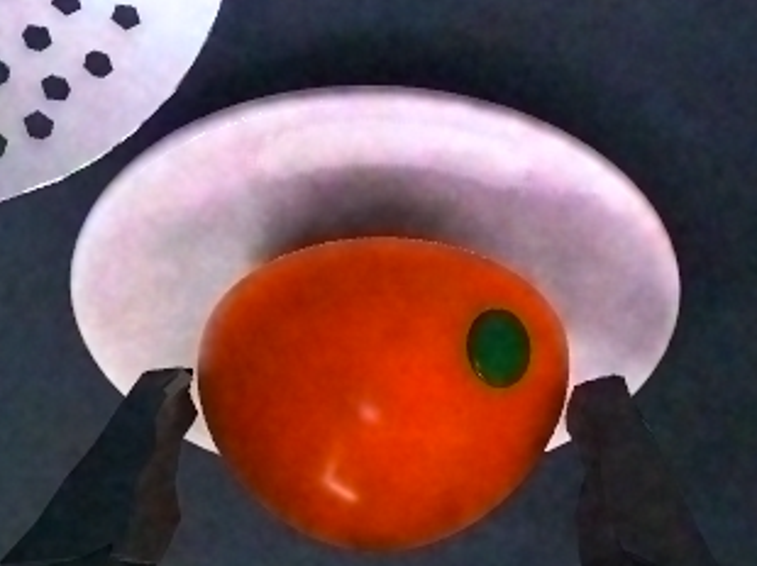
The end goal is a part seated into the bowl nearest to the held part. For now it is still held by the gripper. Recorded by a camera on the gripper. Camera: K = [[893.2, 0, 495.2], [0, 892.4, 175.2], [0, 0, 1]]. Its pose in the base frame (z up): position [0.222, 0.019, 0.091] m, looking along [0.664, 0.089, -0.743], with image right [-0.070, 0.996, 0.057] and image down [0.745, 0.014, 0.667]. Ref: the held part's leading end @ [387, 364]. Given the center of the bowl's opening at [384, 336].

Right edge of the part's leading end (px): [566, 368]

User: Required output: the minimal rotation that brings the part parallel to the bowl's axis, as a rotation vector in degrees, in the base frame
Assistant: [0, 1, 0]

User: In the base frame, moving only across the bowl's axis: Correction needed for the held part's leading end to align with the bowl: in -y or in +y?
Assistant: -y
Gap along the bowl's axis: 8.5 mm
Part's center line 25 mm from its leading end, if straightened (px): [381, 513]
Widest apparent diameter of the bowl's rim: 550 px
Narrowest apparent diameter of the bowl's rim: 345 px
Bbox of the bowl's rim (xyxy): [99, 128, 648, 473]

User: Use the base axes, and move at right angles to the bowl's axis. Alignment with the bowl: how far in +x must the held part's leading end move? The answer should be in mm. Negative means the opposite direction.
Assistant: 3.6

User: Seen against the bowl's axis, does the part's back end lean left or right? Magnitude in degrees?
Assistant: 0°

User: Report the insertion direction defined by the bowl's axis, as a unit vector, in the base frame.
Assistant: [0.00, 0.00, -1.00]
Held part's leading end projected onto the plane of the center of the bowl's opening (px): [389, 322]

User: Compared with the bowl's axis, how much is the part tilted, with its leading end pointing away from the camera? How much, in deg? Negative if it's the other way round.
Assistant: 1

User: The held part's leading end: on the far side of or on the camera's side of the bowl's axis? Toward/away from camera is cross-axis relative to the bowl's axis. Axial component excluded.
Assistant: Camera's side
